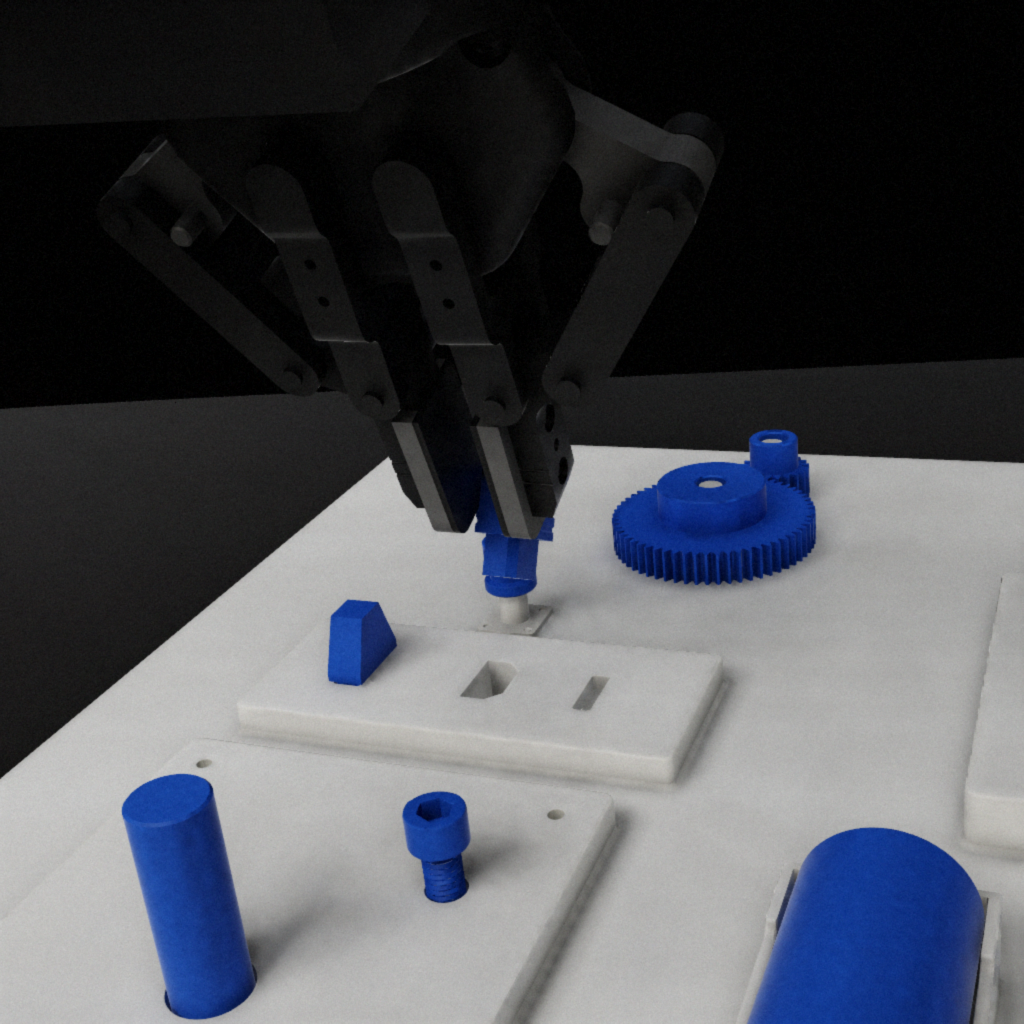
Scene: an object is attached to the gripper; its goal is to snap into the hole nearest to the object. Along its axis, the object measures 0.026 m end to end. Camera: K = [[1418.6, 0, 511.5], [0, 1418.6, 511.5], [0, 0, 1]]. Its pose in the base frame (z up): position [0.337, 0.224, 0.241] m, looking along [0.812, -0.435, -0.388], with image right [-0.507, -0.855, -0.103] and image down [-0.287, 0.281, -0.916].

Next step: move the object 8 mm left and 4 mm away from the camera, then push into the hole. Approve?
No. Tilt the object's top 12 deg left and 26 deg toward the camera, pivoting on its lower end. Then make that move, and slide it straight in.
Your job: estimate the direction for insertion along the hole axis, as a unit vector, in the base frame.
[0.00, 0.00, -1.00]
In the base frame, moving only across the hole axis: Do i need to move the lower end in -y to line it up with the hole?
No
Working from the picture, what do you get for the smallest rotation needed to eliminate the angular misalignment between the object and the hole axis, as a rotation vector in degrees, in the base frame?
[-23, -17, 0]
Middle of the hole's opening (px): (492, 679)
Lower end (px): (510, 577)
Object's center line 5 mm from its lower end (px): (512, 557)
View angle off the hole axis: 61 deg
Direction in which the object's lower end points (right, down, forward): [-0.09, 0.99, -0.06]
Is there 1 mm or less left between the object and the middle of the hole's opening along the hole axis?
No
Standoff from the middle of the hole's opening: 30 mm
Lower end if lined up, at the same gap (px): (479, 574)
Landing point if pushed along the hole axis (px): (522, 683)
